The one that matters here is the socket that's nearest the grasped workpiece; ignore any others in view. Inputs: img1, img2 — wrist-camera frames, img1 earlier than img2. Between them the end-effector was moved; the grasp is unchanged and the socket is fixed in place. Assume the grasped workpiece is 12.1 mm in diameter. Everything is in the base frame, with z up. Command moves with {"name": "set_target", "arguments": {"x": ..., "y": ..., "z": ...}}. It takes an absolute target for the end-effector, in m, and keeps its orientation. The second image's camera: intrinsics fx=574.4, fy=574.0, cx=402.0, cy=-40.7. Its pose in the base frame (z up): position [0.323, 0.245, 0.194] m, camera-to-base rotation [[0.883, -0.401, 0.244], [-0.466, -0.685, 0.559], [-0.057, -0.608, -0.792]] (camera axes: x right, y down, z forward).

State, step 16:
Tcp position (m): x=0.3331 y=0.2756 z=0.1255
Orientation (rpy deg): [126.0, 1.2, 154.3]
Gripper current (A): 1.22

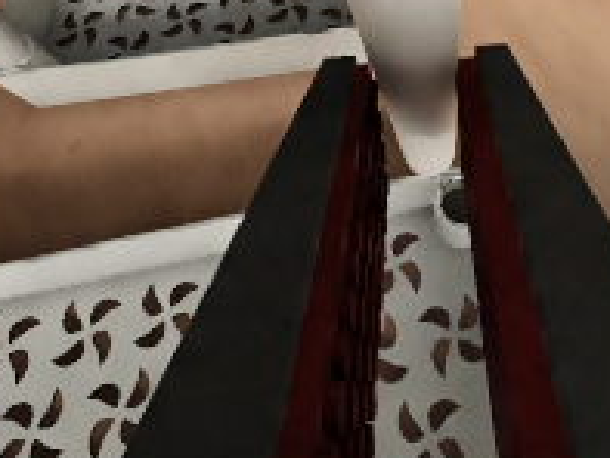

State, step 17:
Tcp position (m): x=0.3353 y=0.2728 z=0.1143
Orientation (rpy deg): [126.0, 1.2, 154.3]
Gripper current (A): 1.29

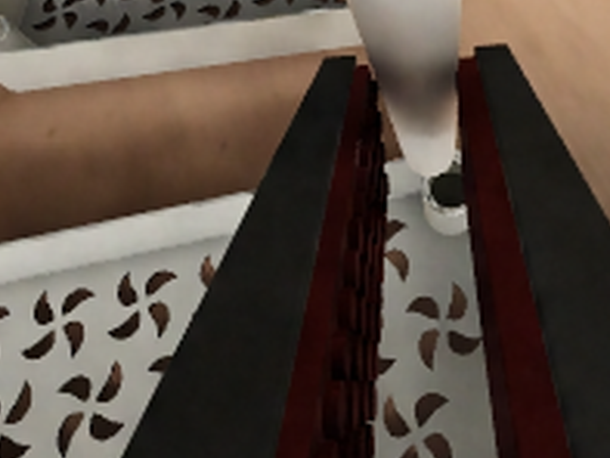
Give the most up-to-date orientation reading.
[126.0, 1.2, 154.3]
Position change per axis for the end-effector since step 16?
x=0.0022 y=-0.0028 z=-0.0112
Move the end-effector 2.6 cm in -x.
{"name": "set_target", "arguments": {"x": 0.3093, "y": 0.2728, "z": 0.1143}}
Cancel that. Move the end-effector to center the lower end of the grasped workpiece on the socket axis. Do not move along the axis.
{"name": "set_target", "arguments": {"x": 0.3403, "y": 0.2710, "z": 0.1143}}
